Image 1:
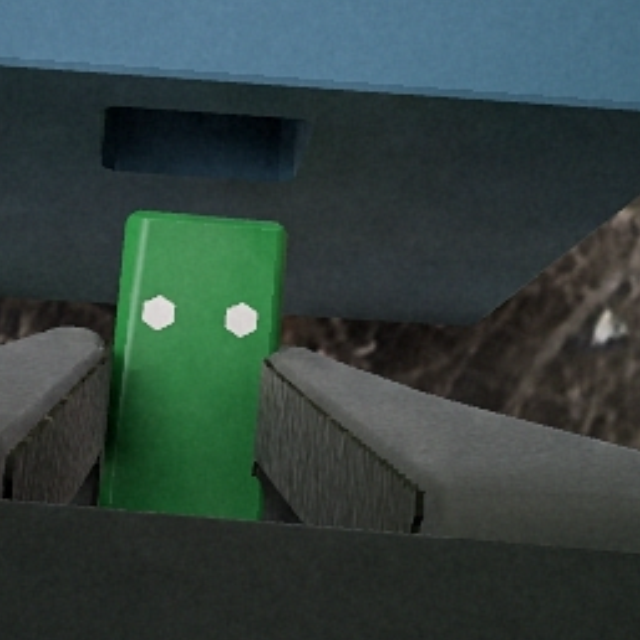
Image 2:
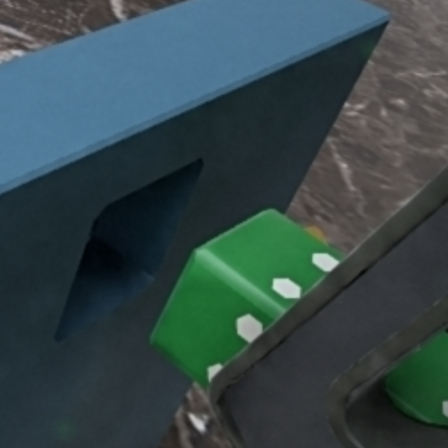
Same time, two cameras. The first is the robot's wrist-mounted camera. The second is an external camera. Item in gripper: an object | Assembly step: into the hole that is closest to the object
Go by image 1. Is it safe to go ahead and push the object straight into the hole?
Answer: No. Move the object 3.1 mm away from the camera. Then guide it straight in.
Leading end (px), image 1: (205, 231)
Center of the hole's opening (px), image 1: (202, 146)
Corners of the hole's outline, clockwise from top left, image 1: (99, 104), (318, 120), (291, 183), (101, 170)
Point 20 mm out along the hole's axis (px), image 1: (191, 354)
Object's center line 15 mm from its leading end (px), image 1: (191, 396)
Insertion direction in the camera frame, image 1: [0.05, -0.96, 0.28]
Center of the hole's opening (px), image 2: (127, 252)
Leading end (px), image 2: (205, 274)
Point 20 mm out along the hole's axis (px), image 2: (274, 357)
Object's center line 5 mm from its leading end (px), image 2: (242, 302)
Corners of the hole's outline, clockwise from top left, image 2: (97, 209), (208, 153), (150, 286), (50, 347)
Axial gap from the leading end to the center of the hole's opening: 9.2 mm
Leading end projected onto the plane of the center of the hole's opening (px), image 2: (139, 229)
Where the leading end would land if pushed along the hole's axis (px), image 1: (210, 136)
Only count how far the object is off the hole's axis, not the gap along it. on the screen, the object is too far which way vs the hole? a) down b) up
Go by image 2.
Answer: b
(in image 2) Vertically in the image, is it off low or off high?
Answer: High
